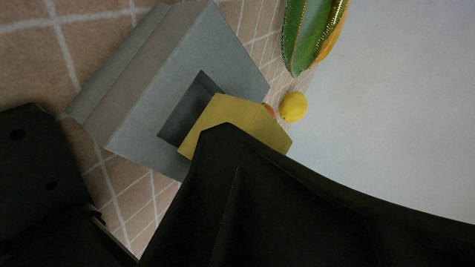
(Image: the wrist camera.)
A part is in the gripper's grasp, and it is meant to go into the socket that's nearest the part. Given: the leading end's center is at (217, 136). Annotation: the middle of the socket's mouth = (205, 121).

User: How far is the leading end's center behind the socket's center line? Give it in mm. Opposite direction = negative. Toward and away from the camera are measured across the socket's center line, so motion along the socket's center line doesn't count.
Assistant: 7.4

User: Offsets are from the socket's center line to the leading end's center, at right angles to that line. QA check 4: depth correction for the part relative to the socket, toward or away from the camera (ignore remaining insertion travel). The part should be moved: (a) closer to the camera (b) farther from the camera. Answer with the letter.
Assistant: a

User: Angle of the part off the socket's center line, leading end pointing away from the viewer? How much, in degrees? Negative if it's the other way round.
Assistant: 0

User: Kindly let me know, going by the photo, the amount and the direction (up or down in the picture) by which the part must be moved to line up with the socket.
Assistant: Up, 4.8 mm

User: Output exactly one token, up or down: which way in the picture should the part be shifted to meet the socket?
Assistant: up

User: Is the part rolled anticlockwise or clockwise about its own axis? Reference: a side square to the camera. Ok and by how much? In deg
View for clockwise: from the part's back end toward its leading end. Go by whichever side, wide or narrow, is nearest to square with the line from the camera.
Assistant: 11° clockwise

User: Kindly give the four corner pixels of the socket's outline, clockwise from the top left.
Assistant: (201, 67), (241, 111), (207, 166), (155, 135)

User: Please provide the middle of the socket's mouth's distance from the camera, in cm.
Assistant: 12.4 cm

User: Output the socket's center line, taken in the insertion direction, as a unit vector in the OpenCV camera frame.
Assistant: [-0.69, -0.27, 0.67]

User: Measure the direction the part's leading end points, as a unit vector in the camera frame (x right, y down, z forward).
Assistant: [-0.69, -0.27, 0.67]

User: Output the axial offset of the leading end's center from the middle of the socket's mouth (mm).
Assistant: 5.2
